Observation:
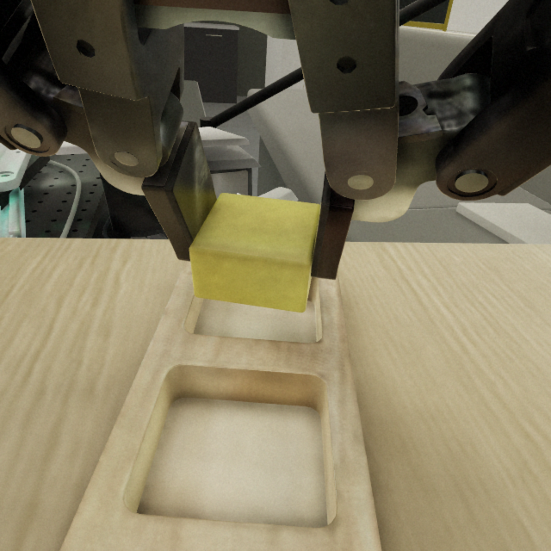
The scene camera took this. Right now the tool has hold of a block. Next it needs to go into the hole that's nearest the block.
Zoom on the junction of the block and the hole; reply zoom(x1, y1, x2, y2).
zoom(90, 150, 350, 410)
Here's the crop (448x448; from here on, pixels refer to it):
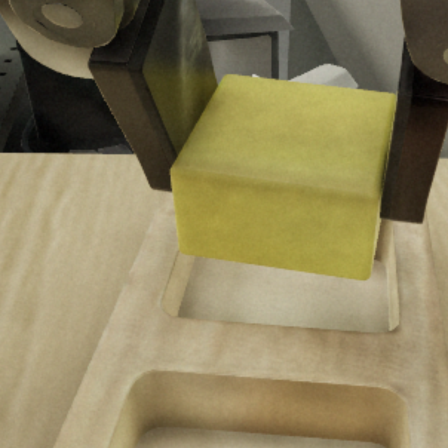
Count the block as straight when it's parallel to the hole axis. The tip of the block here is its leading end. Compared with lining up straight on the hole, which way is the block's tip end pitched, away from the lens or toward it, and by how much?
Away from the lens, 8°
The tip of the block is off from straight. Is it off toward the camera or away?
away
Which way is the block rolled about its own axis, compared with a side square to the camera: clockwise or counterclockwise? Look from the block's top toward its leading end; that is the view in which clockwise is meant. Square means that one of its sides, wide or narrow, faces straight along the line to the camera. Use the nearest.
Clockwise
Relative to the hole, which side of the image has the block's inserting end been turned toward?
Right
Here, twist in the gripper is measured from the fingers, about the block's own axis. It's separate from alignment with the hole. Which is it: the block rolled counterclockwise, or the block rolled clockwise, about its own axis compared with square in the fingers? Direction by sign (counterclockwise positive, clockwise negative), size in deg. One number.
-1
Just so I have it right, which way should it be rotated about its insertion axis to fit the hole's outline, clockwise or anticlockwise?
Anticlockwise
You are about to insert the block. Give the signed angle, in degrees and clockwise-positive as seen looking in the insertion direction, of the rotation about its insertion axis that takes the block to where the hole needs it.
-7°
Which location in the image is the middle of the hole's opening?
(286, 257)
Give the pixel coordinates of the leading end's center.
(291, 211)
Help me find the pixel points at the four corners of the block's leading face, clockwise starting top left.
(228, 151), (389, 172), (369, 285), (177, 256)
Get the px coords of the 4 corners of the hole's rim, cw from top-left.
(197, 196), (392, 211), (401, 334), (152, 315)
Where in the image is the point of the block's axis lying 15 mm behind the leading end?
(292, 139)
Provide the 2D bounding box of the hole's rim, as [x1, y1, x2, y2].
[152, 196, 401, 334]
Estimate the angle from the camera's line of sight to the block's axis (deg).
51°
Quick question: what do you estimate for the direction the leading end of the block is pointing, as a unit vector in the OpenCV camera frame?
[-0.03, 0.77, 0.63]
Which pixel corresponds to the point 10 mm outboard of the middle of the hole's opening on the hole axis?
(289, 209)
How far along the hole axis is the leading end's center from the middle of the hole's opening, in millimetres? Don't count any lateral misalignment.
10.0 mm
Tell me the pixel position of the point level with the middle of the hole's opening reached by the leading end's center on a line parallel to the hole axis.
(289, 258)
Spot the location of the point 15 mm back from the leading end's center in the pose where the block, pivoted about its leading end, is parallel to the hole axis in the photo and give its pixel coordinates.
(295, 133)
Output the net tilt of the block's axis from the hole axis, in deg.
8°
